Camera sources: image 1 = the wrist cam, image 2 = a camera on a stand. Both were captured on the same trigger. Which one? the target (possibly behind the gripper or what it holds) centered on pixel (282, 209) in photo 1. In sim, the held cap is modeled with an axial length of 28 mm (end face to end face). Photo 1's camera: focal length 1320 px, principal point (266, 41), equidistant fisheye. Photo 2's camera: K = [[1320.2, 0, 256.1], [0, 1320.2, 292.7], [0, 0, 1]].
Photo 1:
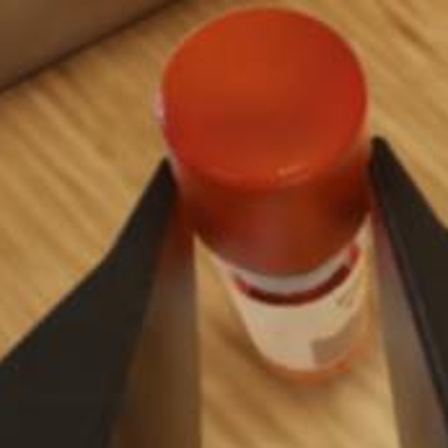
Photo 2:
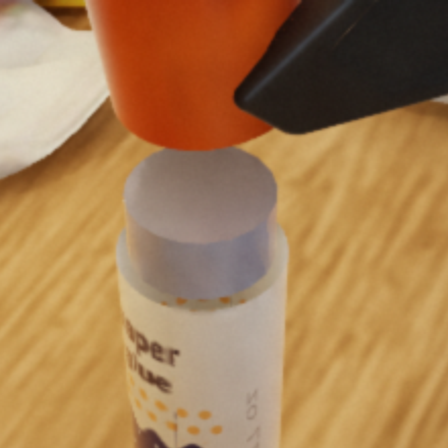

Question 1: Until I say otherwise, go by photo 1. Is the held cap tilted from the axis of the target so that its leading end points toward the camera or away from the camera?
toward

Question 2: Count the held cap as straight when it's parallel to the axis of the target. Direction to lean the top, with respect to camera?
Toward the camera.

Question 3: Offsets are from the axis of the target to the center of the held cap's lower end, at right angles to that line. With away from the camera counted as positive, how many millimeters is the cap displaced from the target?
-2.1 mm

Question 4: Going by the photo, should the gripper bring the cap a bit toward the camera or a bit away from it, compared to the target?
A bit away from the camera, 2.1 mm.
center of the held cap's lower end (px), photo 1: (277, 187)
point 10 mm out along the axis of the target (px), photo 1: (278, 190)
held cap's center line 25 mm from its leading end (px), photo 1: (266, 100)
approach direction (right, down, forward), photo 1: [0.06, 0.40, 0.91]
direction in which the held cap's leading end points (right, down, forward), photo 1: [0.06, 0.53, 0.84]
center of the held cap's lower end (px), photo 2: (211, 82)
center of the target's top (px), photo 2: (200, 190)
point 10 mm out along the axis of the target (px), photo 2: (198, 135)
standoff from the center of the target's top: 18.1 mm
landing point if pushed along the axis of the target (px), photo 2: (213, 186)
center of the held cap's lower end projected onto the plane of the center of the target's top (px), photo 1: (283, 222)

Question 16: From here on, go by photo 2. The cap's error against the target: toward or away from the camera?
Away

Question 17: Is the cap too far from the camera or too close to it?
Too far from the camera, by 0.9 mm.
